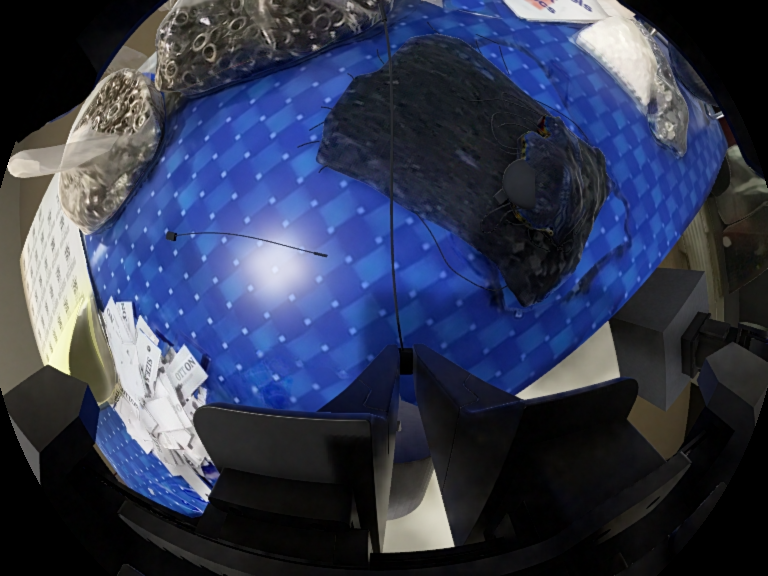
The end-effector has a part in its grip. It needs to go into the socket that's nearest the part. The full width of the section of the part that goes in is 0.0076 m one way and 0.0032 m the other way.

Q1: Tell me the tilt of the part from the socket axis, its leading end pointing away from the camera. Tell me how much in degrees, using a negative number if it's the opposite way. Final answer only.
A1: +14
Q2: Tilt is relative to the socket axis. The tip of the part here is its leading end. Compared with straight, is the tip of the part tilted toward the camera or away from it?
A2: The tip is tilted 14° away from the camera.
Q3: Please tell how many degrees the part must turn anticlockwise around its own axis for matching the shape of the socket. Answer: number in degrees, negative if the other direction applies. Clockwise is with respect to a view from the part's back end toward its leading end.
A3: +4
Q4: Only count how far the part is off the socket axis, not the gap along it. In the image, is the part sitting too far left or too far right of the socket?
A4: Right
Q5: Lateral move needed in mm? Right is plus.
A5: -3 mm
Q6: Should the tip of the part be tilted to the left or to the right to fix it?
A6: The tip should be tilted to the left.
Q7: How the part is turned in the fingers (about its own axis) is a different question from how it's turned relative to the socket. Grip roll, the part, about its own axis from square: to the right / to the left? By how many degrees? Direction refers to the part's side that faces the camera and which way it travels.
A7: 5° left
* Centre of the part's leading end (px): [404, 372]
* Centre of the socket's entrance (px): [386, 424]
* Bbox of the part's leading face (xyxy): [395, 370, 413, 375]
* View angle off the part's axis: 54°
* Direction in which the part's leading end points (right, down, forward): [0.02, 0.95, 0.32]
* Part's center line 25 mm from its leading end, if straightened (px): [415, 313]
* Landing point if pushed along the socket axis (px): [393, 425]
